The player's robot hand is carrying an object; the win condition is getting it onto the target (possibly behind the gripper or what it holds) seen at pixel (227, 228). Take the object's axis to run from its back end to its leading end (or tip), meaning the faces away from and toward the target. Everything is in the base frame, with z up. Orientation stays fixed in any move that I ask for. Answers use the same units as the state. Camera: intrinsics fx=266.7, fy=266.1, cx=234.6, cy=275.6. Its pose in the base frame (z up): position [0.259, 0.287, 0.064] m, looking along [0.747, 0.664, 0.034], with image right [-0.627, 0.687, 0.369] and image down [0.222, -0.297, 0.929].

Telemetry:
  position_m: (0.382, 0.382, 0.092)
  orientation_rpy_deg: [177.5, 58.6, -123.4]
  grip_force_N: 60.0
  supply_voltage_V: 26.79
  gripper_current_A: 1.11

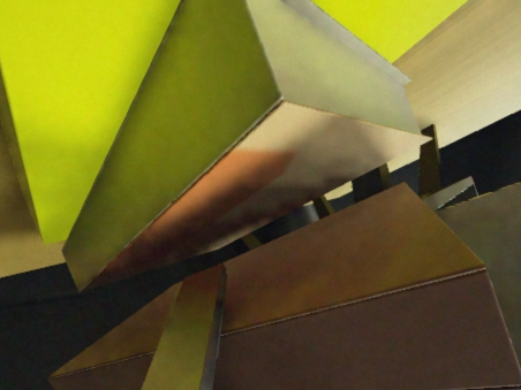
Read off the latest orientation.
[177.5, 58.6, -123.4]
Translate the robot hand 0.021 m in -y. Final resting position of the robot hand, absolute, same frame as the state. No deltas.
(0.382, 0.361, 0.092)
